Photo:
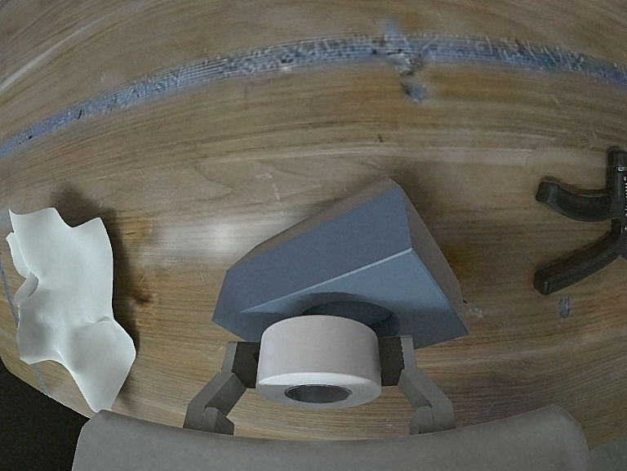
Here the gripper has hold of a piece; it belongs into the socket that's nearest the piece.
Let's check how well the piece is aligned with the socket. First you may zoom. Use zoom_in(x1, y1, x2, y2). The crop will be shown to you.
zoom_in(180, 170, 450, 440)
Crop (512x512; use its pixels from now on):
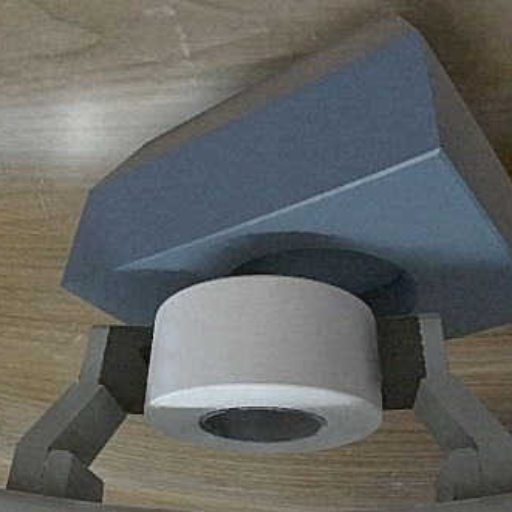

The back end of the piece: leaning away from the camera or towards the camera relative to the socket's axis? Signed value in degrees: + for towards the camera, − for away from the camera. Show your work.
Leading end at [265, 329]
20 mm back along its center line: [263, 407]
If it were straight, that would be at [258, 407]
The difference has a component of 0.7 px towards the camera
At about 1.23 px/mm, that's 0.7 / 1.23 = 0.6 mm
Its back end leans asin(0.6 / 20) = 2° that way, so its leading end points away from the camera
Final answer: 2

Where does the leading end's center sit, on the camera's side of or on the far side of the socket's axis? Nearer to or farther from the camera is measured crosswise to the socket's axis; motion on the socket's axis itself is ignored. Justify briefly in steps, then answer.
Leading end at [265, 329], socket at [319, 300]
Gap along the axis ≈ 14.7 mm
Pushed straight in, it lands at [269, 277]
Its miss has a component of 20.3 px towards the camera
Scale that way ≈ 1.77 px/mm
Offset = 20.3 / 1.77 = 11.5 mm
Final answer: Camera's side

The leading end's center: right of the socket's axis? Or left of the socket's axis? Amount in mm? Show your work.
Leading end at [265, 329], socket at [319, 300]
Gap along the axis ≈ 14.7 mm
Pushed straight in, it lands at [269, 277]
Its miss has a component of 51.3 px left
Scale that way ≈ 3.8 px/mm
Offset = 51.3 / 3.8 = 13.5 mm
Final answer: 13.5 mm left

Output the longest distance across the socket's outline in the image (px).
199

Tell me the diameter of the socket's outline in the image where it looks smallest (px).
91

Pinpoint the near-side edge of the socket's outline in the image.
[326, 248]

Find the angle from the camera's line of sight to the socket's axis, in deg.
63

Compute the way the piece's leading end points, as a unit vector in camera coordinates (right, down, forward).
[0.03, -0.70, 0.71]

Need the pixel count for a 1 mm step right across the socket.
3.7
